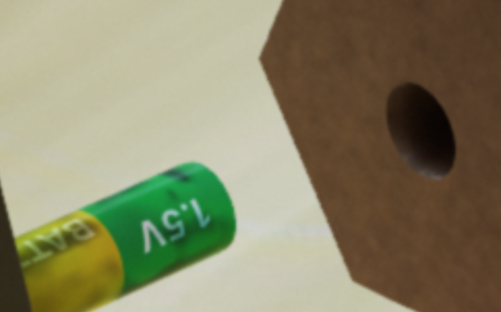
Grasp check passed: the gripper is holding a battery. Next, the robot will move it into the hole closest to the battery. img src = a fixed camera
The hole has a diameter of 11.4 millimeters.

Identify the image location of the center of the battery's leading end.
(207, 205)
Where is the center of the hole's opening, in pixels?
(420, 130)
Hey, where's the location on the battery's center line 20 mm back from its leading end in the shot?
(63, 270)
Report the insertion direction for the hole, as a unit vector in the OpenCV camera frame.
[0.77, -0.35, 0.54]
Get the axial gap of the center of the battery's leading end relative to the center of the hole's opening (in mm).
30.7 mm
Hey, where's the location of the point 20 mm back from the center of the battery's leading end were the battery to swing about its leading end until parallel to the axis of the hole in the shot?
(60, 271)
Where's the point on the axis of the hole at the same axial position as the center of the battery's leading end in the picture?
(207, 227)
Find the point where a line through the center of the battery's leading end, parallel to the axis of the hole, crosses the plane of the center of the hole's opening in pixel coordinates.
(420, 108)
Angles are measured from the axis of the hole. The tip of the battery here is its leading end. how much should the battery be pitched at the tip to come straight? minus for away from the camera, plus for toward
+1.7°
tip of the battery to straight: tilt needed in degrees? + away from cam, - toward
-1.7°
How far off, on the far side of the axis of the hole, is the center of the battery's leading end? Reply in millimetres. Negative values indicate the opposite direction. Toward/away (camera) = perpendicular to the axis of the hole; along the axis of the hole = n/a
-1.8
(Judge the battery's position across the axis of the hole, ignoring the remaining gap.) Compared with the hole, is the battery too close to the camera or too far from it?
Too close
